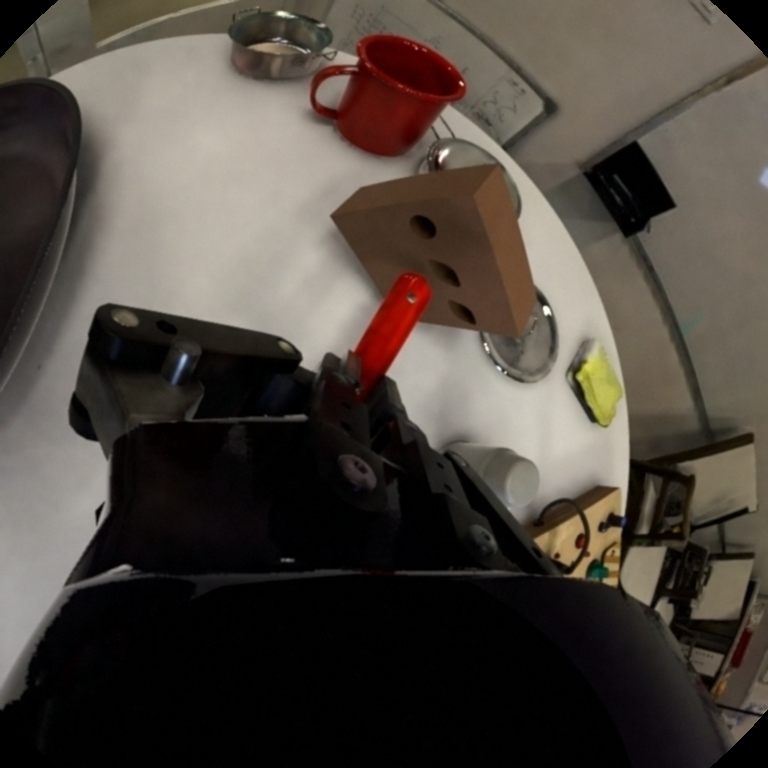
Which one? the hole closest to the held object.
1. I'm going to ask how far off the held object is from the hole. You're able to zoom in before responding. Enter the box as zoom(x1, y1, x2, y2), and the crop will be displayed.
zoom(340, 160, 530, 350)
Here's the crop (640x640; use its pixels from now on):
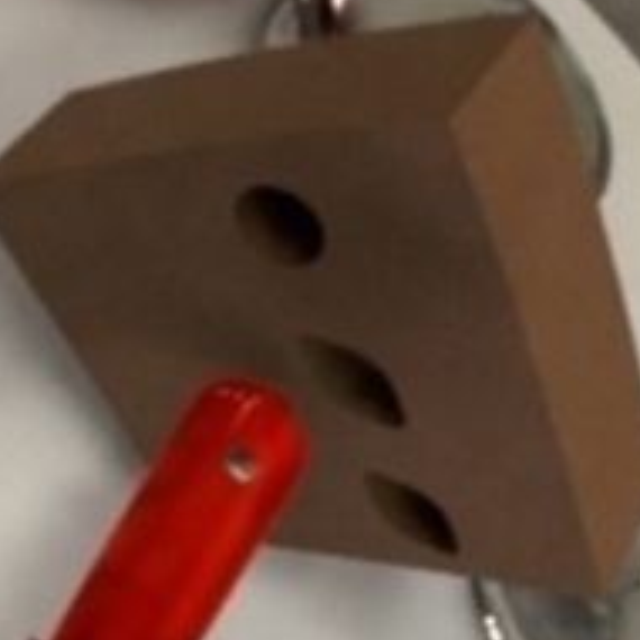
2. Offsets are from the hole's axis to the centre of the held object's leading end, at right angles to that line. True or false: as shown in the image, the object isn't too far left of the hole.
False
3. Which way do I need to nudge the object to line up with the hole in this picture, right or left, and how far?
Right, 8.6 mm
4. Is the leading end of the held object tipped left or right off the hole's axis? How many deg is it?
Left, 4°
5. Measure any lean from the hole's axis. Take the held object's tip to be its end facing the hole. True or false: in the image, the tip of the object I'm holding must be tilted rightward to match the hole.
True
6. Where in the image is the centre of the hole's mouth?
(352, 382)
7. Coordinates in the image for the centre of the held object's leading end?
(272, 396)
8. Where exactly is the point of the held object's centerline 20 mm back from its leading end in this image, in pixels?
(212, 495)
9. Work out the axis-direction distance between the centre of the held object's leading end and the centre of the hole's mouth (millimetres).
9.7 mm
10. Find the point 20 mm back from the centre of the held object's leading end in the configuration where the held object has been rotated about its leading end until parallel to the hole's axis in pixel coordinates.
(205, 489)
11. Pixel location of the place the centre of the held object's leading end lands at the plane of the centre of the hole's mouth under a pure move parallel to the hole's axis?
(302, 355)
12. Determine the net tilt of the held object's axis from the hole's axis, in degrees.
4°
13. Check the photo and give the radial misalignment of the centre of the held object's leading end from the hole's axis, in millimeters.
8.8 mm
